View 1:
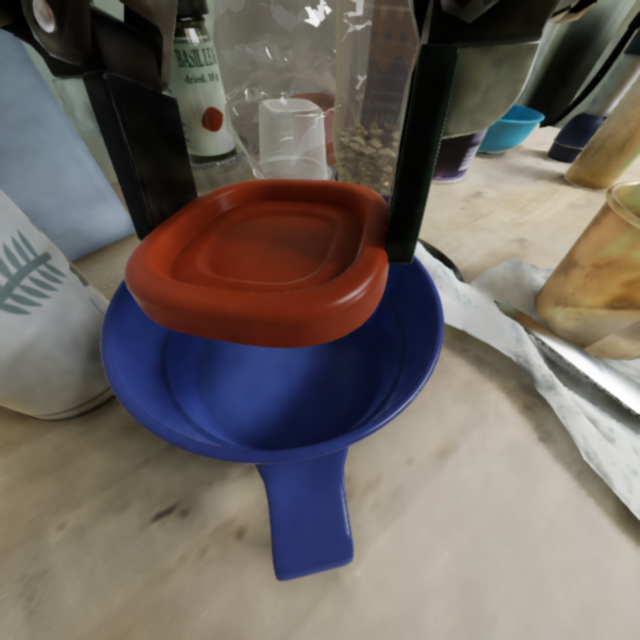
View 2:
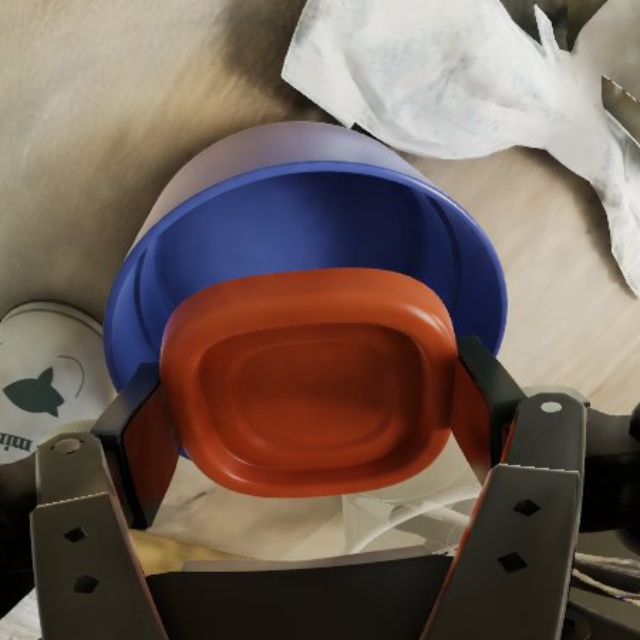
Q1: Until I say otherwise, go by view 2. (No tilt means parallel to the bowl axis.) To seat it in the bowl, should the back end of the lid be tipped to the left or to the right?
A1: right
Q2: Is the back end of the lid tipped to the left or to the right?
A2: left
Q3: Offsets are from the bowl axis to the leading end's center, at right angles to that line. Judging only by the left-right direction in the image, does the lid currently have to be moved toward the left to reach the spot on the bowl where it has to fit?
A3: No
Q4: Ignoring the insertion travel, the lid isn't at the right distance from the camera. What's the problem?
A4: It's too close to the camera.
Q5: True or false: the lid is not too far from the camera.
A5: True
